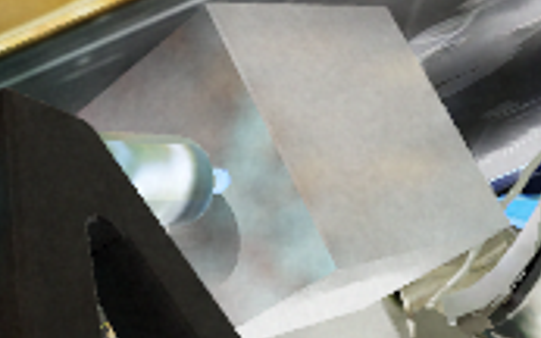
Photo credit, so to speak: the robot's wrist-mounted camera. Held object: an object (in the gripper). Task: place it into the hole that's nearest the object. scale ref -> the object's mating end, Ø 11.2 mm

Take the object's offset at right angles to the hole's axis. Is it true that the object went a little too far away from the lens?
No
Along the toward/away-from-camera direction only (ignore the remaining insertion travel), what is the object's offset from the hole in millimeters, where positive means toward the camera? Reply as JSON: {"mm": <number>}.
{"mm": 11.2}
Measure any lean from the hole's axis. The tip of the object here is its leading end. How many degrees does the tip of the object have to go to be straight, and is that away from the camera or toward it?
13°, toward the camera
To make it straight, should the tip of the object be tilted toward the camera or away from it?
The tip should be tilted 13° toward the camera.
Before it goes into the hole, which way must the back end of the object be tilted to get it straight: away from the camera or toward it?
The back end must be tilted 13° away from the camera.
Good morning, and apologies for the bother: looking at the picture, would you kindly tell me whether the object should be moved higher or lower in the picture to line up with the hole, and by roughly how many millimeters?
Lower, by 7.1 mm
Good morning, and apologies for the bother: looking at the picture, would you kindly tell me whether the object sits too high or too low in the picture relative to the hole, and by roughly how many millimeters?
Too high, by 7.1 mm
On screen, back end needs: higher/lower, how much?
Lower, 3°
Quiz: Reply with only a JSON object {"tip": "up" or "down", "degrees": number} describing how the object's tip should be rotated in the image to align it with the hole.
{"tip": "up", "degrees": 3}
